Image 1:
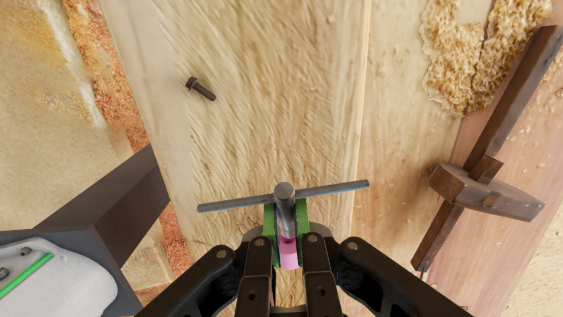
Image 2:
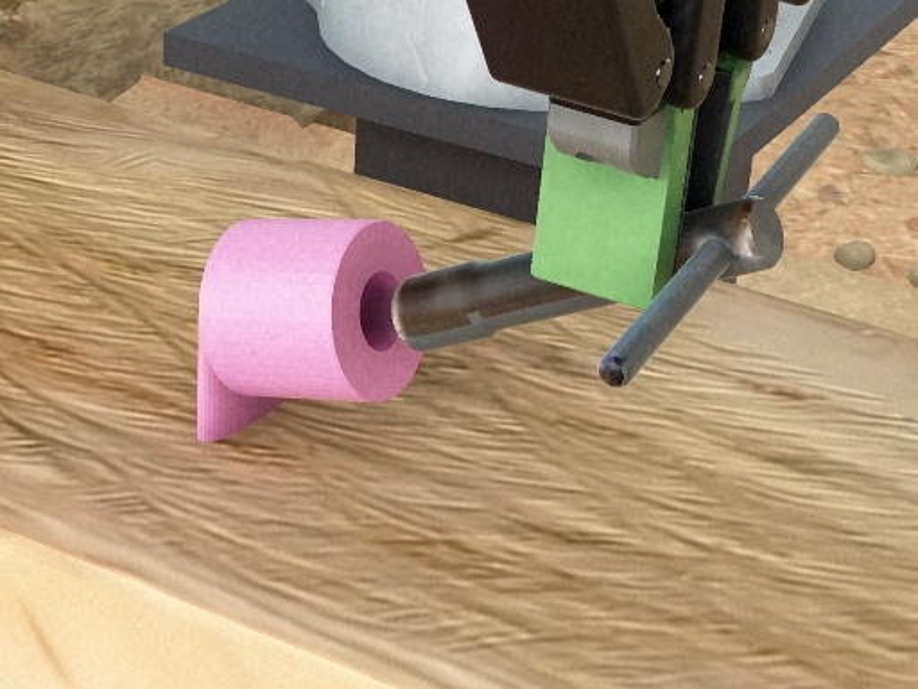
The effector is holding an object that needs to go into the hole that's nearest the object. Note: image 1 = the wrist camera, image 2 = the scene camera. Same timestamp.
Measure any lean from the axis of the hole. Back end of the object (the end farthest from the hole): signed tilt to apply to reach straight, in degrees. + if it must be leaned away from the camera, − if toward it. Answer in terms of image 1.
13°
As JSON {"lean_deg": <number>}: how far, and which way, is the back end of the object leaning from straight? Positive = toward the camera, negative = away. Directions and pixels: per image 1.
{"lean_deg": 13}
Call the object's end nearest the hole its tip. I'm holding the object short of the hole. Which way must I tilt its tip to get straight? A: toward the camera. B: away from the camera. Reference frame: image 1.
A
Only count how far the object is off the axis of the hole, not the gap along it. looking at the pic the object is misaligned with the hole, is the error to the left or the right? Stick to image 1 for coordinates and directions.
to the right
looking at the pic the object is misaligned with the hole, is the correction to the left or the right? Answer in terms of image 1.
to the left
